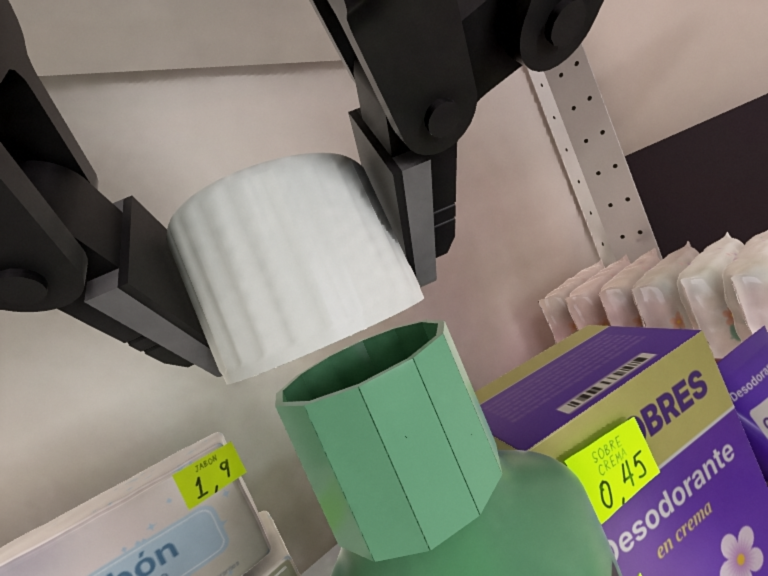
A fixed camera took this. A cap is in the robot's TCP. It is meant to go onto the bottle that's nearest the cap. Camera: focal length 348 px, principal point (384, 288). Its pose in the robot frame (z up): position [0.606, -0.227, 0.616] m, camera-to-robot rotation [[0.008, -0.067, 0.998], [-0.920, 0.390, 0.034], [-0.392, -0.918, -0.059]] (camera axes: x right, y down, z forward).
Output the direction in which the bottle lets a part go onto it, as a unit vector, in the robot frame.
[0.00, 0.00, -1.00]
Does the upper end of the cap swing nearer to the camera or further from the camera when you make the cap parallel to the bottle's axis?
nearer
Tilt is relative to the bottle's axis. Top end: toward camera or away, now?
away
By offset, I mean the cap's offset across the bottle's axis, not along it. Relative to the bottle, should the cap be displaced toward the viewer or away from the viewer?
Toward the viewer
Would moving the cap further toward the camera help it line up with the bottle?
Yes
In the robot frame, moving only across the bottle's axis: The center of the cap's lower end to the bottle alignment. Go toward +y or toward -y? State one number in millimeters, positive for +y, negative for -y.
-4.8
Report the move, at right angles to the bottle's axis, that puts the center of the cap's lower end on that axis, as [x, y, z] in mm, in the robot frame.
[-2.6, -4.8, 0.0]
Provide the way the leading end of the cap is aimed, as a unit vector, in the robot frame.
[-0.08, -0.01, -1.00]
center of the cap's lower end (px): (330, 338)
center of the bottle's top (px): (360, 357)
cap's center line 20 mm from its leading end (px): (294, 252)
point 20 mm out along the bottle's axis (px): (321, 267)
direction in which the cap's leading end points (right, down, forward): [0.40, 0.92, -0.02]
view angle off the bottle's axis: 78 degrees
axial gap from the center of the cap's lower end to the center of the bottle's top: 5.5 mm
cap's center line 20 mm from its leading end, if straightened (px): (292, 252)
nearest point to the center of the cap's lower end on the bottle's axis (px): (350, 332)
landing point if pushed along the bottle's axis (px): (341, 362)
